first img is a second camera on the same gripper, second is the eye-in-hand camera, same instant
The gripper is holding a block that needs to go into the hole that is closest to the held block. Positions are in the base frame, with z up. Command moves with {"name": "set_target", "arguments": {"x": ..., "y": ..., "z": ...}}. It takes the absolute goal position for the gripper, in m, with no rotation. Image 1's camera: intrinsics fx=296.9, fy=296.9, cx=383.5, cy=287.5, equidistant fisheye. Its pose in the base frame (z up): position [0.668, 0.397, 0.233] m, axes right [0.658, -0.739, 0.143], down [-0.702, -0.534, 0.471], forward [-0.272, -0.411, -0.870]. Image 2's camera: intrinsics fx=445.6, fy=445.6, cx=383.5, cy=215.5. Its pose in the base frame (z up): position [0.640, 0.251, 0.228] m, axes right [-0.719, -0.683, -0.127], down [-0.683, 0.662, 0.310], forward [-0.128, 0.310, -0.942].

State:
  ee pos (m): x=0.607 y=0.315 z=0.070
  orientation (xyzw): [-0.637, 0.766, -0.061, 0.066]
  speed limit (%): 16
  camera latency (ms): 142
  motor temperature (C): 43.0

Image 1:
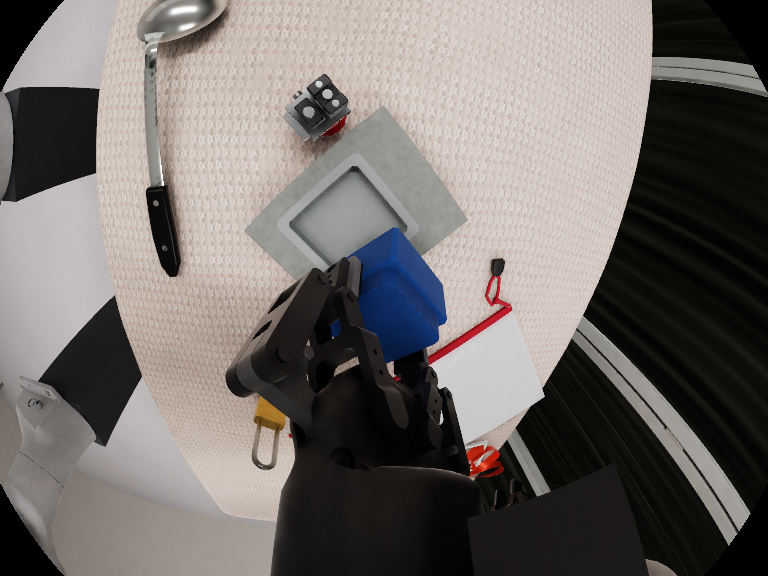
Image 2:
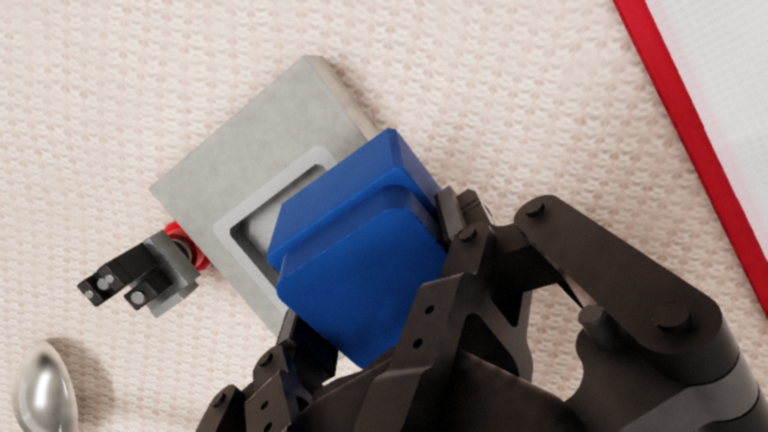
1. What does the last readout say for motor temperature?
43.0 C

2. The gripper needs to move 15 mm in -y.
{"name": "set_target", "arguments": {"x": 0.607, "y": 0.300, "z": 0.070}}
